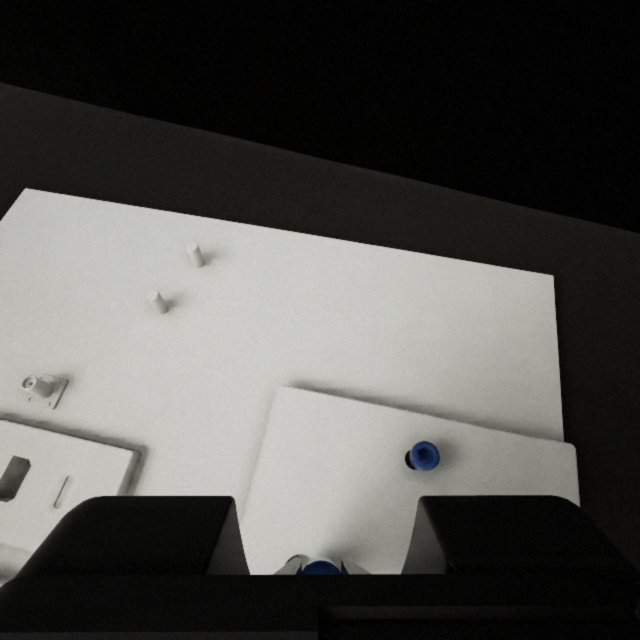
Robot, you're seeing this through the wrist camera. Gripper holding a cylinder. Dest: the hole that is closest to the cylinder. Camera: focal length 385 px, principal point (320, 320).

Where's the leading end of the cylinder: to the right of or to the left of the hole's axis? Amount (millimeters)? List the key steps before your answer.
Leading end at (321, 578), hole at (300, 577)
Gap along the axis ≈ 3.1 mm
Pushed straight in, it lands at (321, 577)
Its miss has a component of 21.6 px right
Scale that way ≈ 2.31 px/mm
Offset = 21.6 / 2.31 = 9.4 mm
Final answer: Right, 9.4 mm
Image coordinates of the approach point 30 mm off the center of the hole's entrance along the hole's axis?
(295, 588)
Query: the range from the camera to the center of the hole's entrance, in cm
20.0 cm
